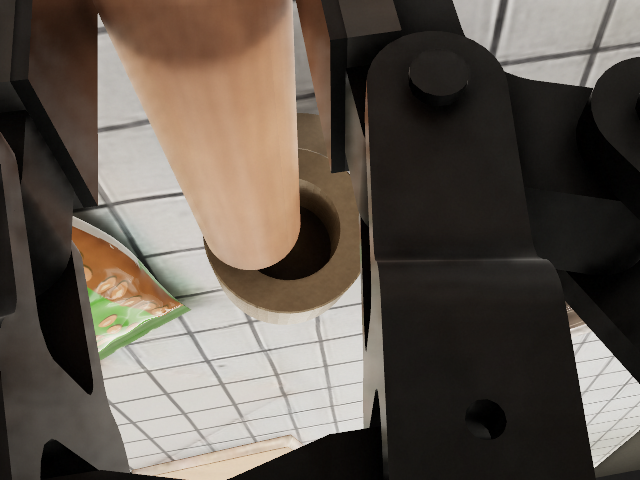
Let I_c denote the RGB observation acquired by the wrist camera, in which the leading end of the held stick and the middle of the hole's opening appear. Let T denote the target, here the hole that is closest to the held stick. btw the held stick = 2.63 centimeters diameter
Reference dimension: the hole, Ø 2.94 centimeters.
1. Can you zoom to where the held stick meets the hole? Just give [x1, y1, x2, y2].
[60, 60, 370, 370]
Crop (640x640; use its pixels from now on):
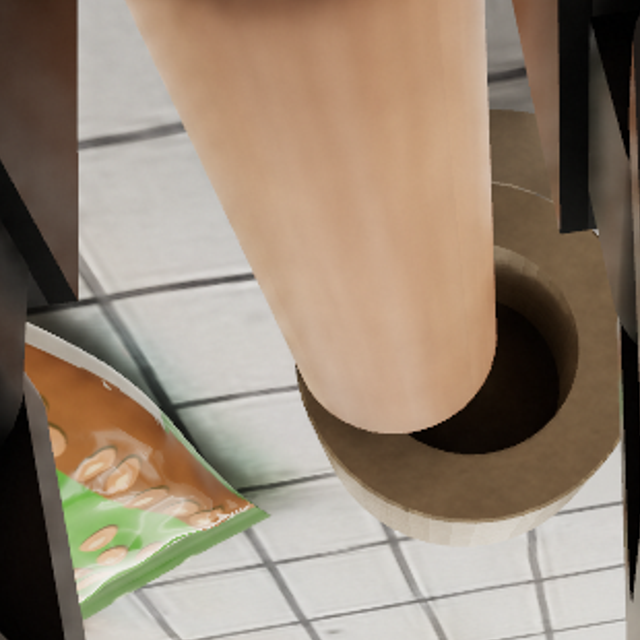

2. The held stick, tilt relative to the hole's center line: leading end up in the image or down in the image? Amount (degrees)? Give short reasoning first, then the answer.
Leading end at (396, 340)
50 mm back along its center line: (360, 191)
If it were straight, that would be at (387, 240)
The difference has a component of 48.9 px up in the image
At about 9.59 px/mm, that's 48.9 / 9.59 = 5.1 mm
Its back end leans asin(5.1 / 50) = 6° that way, so its leading end points down in the image
Answer: down, 6°

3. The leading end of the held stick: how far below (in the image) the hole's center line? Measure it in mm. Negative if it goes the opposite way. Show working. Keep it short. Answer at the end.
Leading end at (396, 340), hole at (471, 347)
Gap along the axis ≈ 5.4 mm
Pushed straight in, it lands at (397, 348)
Its miss has a component of 2.6 px down in the image
Scale that way ≈ 7.22 px/mm
Offset = 2.6 / 7.22 = 0.4 mm
Answer: +0.4

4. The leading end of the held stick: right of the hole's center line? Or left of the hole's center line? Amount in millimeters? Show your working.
Leading end at (396, 340), hole at (471, 347)
Gap along the axis ≈ 5.4 mm
Pushed straight in, it lands at (397, 348)
Its miss has a component of 73.8 px left
Scale that way ≈ 7.38 px/mm
Offset = 73.8 / 7.38 = 10.0 mm
Answer: left, 10.0 mm

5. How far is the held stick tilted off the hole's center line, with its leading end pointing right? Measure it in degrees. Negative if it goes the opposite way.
+3

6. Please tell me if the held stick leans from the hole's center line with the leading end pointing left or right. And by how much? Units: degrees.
right, 3°
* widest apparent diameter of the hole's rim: 217 px
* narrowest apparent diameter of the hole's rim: 210 px
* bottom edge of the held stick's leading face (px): (394, 436)
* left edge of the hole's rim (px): (362, 345)
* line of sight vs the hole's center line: 12°
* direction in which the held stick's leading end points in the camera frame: [-0.01, 0.28, 0.96]
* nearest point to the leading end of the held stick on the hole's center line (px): (472, 339)
